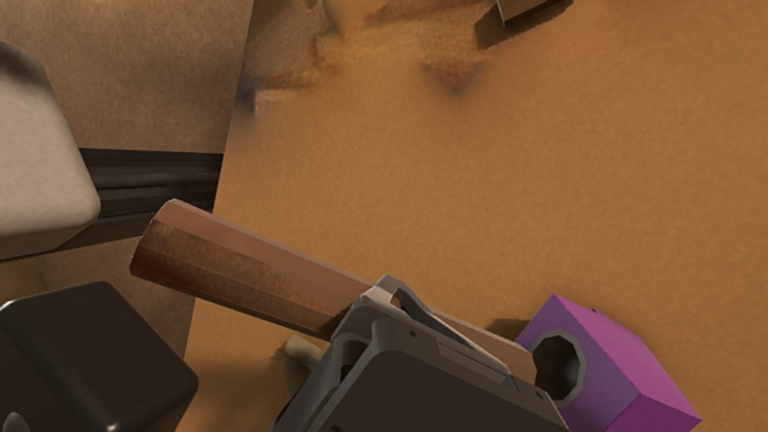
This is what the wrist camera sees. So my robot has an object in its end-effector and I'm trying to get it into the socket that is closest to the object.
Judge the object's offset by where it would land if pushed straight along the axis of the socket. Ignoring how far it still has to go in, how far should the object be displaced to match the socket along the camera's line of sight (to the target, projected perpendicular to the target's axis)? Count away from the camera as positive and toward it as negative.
-24.3 mm

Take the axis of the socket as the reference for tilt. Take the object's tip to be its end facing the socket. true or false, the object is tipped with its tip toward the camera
false

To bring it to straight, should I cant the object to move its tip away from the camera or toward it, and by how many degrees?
Tip toward the camera, 8°

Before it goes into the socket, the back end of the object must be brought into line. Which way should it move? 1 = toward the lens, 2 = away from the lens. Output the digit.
2

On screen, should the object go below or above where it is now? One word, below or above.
above

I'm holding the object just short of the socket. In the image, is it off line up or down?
down
